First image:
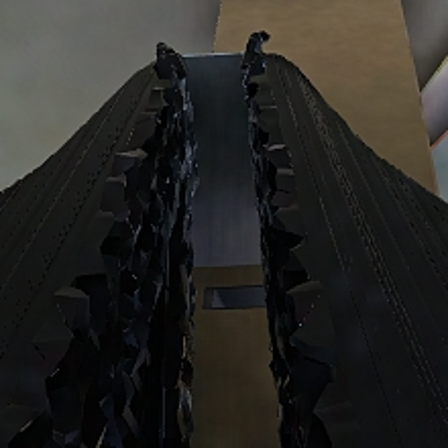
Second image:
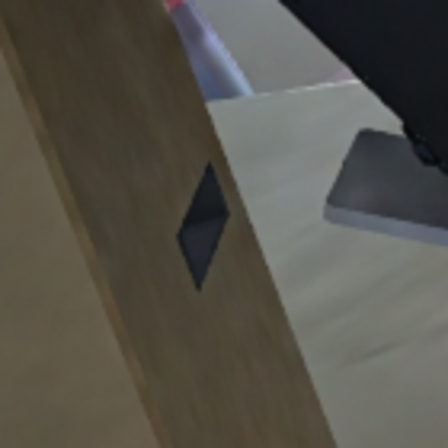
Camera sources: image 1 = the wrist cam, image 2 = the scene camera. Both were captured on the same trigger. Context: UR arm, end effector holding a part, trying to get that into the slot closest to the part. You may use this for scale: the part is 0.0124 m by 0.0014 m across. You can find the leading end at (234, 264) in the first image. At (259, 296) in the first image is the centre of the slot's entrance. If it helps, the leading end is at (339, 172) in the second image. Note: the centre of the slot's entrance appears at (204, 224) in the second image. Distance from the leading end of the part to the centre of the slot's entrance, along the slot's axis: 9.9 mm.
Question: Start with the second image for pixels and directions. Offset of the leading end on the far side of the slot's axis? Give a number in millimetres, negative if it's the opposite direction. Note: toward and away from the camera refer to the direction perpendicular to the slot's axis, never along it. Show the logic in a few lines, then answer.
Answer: The second image: leading end at (339, 172), slot at (204, 224)
The first image: leading end at (234, 264), slot at (259, 296)
Let g be the gap along the axis, d the offset away from the second image's camera, and s the offset downward in the second image
s ≈ -0.5 mm
In the second image it looks 10.0 mm out along the axis: 0.97 g + 0.22 d = 10.0
In the first image it looks -1.5 mm across the axis (right is positive): -0.8 d + 0.6 s = -1.5
Solving: g = 10.0 mm, d = 1.5 mm
Answer: 1.5

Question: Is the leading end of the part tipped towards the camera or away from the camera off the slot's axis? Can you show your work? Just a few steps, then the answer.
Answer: If it were straight, the part would be seen about 80° from end-on
It's seen about 84° from end-on
Its back end leans 84 - 80 = 4° away from the camera, so its leading end points towards the camera
Answer: Towards

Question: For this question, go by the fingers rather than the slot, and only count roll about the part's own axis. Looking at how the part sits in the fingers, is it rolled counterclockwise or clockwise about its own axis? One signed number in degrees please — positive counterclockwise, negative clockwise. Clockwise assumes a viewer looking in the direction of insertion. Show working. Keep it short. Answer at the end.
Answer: Across its leading end, its midline runs from (338, 181) to (340, 163)
Square in the fingers, that would run from (338, 181) to (341, 163)
So it's rolled about 1° counterclockwise
Answer: 1

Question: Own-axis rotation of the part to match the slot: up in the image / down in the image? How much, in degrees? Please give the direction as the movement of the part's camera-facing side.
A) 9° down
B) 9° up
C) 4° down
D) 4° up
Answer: B

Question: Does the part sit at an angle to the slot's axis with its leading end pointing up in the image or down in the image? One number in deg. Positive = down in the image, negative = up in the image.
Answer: -30

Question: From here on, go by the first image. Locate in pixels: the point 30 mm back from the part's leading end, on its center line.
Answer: (218, 62)

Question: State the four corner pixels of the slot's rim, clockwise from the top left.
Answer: (214, 289), (307, 283), (306, 303), (212, 307)

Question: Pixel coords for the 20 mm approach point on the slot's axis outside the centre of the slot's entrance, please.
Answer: (229, 222)

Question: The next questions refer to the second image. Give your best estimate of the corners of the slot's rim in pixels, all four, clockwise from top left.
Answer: (208, 170), (225, 214), (199, 281), (181, 234)

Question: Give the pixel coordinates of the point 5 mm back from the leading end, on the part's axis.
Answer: (408, 187)

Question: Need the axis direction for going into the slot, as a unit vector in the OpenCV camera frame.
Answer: [-0.95, 0.31, 0.04]

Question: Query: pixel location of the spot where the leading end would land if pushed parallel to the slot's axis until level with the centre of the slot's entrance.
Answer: (206, 215)

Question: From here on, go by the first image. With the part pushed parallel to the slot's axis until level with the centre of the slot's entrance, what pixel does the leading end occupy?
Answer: (249, 297)

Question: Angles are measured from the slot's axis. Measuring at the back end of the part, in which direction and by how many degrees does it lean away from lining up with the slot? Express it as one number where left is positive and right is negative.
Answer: -15°

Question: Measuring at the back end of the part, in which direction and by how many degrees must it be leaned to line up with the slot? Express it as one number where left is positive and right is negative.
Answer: +15°
